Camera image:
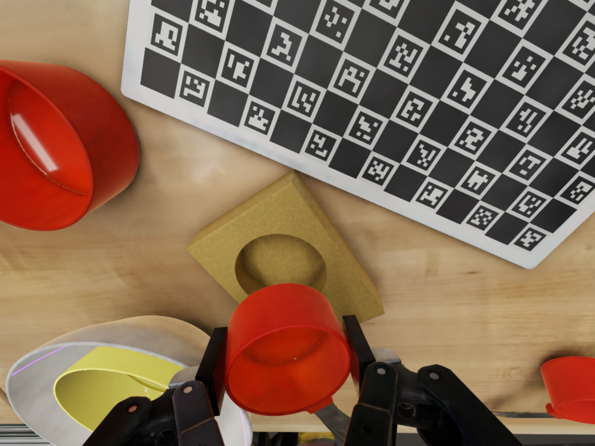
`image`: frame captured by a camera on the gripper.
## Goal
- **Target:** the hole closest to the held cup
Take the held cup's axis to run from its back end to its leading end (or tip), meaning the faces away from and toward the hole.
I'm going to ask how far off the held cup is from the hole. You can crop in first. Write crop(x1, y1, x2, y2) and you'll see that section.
crop(170, 190, 380, 400)
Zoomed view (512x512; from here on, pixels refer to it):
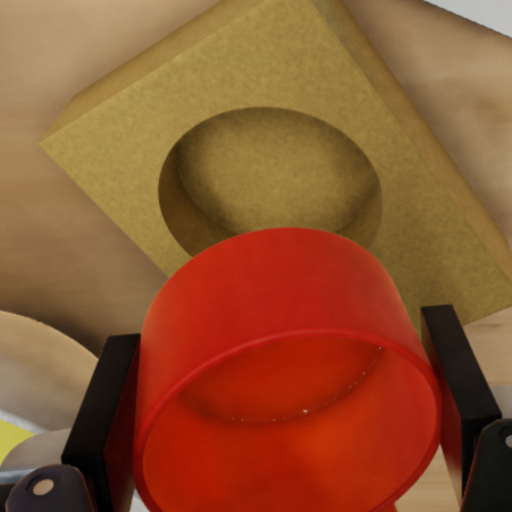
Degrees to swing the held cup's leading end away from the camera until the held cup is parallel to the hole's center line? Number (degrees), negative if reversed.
-5
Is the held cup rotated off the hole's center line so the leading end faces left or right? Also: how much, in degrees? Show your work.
Leading end at [272, 326]
30 mm back along its center line: [293, 435]
If it were straight, that would be at [256, 442]
The difference has a component of 35.7 px right
At about 4.96 px/mm, that's 35.7 / 4.96 = 7.2 mm
Its back end leans asin(7.2 / 30) = 14° that way, so its leading end points left
=> left, 14°
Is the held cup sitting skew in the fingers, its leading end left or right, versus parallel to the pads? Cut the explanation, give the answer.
left
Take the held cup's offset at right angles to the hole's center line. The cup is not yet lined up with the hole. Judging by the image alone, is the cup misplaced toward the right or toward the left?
Toward the right
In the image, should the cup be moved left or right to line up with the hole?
Left
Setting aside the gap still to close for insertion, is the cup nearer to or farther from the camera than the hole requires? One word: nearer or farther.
farther
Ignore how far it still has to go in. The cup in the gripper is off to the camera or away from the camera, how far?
Away from the camera, 7.0 mm.
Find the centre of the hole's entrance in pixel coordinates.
[269, 204]
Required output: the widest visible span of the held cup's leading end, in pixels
254 px
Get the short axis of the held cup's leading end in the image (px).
185 px
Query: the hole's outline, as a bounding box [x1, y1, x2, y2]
[158, 106, 382, 288]
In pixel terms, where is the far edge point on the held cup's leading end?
[259, 415]
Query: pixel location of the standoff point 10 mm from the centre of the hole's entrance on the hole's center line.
[265, 227]
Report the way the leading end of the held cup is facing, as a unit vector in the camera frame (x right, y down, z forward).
[-0.19, -0.42, 0.89]
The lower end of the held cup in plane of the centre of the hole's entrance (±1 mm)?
no
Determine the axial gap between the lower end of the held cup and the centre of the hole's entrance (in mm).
36.4 mm
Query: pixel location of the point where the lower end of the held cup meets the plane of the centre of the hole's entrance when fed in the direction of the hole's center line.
[286, 226]
